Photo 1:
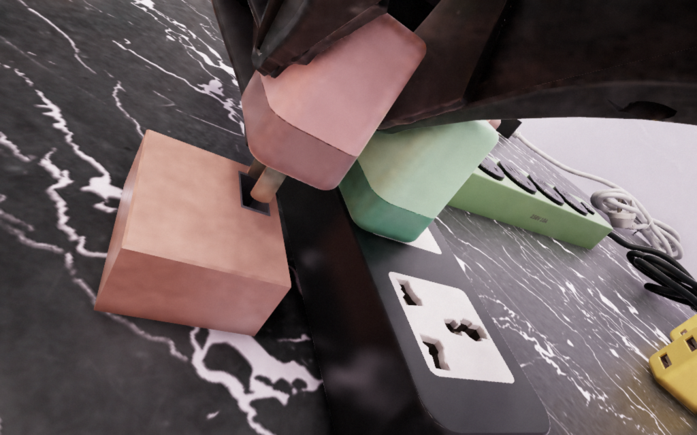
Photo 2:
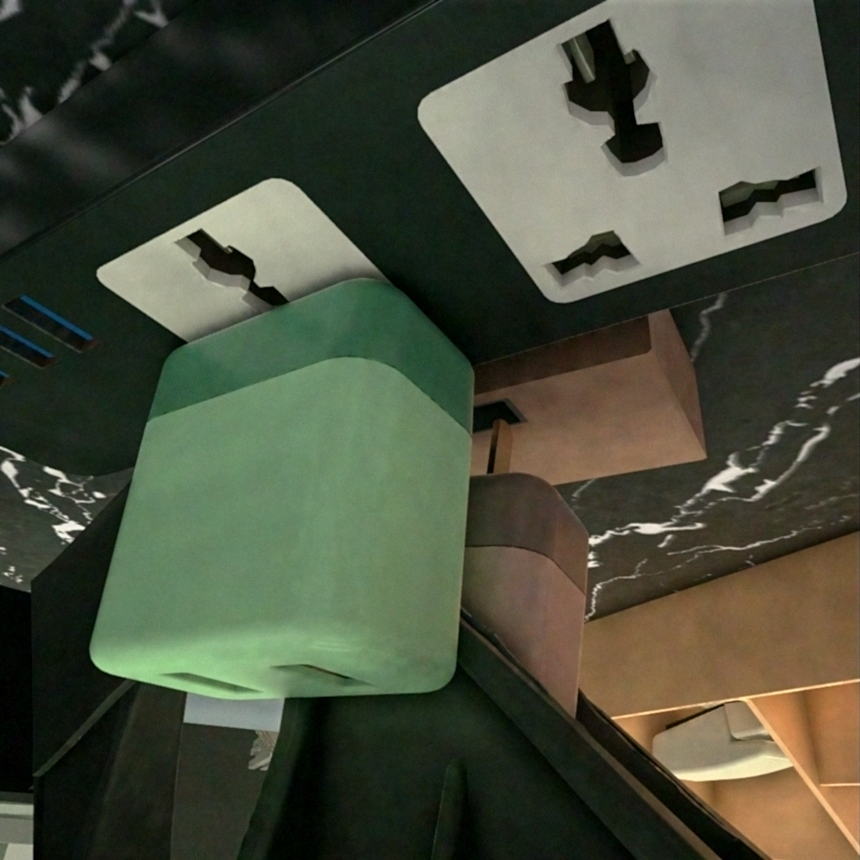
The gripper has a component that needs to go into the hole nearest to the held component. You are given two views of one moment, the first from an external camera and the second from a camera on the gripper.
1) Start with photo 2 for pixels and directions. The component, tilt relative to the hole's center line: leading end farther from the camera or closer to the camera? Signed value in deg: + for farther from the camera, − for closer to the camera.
0
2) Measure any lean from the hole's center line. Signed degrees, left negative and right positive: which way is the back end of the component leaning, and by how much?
-6°
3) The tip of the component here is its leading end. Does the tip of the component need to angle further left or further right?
Further left
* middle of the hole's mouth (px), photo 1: x=253, y=192
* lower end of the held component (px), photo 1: x=256, y=188
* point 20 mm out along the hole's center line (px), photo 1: x=284, y=141
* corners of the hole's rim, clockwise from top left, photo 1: x=240, y=173, x=263, y=181, x=268, y=213, x=242, y=205
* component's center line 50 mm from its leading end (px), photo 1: x=347, y=41
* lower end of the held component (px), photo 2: x=473, y=427
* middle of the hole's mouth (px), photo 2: x=473, y=420
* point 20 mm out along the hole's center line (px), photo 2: x=469, y=519
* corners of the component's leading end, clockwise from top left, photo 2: x=432, y=423, x=501, y=414, x=514, y=432, x=447, y=439
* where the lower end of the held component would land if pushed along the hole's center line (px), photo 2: x=473, y=420
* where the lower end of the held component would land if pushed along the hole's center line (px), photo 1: x=254, y=192
